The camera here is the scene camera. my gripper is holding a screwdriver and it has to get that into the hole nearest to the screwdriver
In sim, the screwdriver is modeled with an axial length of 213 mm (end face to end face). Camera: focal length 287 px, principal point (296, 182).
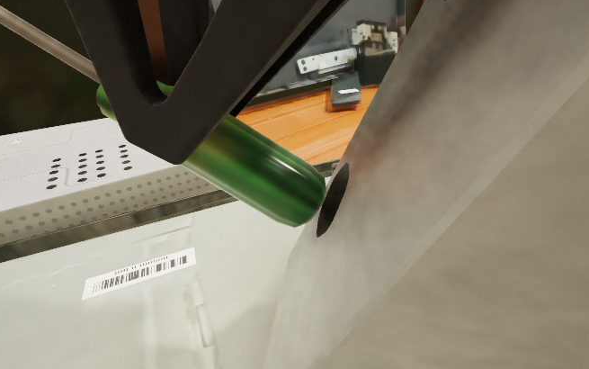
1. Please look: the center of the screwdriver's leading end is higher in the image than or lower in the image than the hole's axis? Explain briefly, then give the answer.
Leading end at (318, 208), hole at (332, 199)
Gap along the axis ≈ 2.3 mm
Pushed straight in, it lands at (325, 211)
Its miss has a component of 12.8 px down in the image
Scale that way ≈ 3.66 px/mm
Offset = 12.8 / 3.66 = 3.5 mm
So: lower
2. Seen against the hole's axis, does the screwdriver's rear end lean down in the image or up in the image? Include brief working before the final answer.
Leading end at (318, 208)
50 mm back along its center line: (158, 111)
If it were straight, that would be at (144, 139)
The difference has a component of 31.1 px up in the image
At about 3.78 px/mm, that's 31.1 / 3.78 = 8.2 mm
Its rear end leans asin(8.2 / 50) = 9° that way, so its leading end points down in the image
So: up
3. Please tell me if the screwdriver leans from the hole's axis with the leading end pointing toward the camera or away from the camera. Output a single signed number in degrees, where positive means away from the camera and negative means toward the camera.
0
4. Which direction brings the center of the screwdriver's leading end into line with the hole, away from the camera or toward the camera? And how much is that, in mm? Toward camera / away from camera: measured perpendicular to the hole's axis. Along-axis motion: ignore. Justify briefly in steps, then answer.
Leading end at (318, 208), hole at (332, 199)
Gap along the axis ≈ 2.3 mm
Pushed straight in, it lands at (325, 211)
Its miss has a component of 1.4 px away from the camera
Scale that way ≈ 0.74 px/mm
Offset = 1.4 / 0.74 = 1.9 mm
So: 1.9 mm toward
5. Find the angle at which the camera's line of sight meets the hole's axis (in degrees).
78
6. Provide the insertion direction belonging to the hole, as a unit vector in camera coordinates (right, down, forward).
[0.93, 0.37, 0.07]
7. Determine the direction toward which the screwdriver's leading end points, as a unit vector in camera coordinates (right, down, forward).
[0.85, 0.52, 0.07]
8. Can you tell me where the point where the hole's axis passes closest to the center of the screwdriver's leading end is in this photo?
(324, 196)
